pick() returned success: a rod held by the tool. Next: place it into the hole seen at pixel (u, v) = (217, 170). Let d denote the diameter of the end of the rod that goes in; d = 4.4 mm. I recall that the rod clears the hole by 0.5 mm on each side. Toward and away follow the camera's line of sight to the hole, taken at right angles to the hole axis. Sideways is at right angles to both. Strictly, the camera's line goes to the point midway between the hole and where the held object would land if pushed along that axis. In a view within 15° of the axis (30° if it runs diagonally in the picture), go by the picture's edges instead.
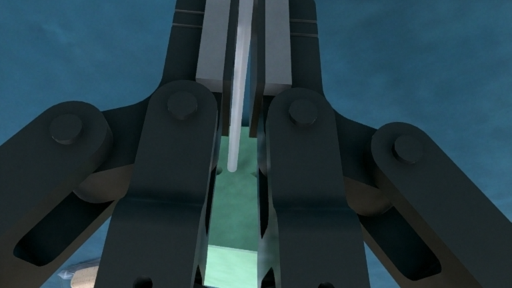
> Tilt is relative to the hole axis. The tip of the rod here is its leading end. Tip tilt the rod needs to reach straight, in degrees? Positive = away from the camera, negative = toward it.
-13°
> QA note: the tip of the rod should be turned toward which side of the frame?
Right
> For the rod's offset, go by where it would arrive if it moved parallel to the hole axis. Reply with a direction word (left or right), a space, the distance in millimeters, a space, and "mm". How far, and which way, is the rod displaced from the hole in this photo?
right 7 mm
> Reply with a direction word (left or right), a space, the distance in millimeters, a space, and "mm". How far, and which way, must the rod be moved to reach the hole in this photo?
left 7 mm
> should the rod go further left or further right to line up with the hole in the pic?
further left
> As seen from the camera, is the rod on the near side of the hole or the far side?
near
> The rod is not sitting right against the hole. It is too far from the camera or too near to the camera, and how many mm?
Too near to the camera, by 5 mm.
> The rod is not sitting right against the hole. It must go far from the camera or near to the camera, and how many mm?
Far from the camera, by 5 mm.
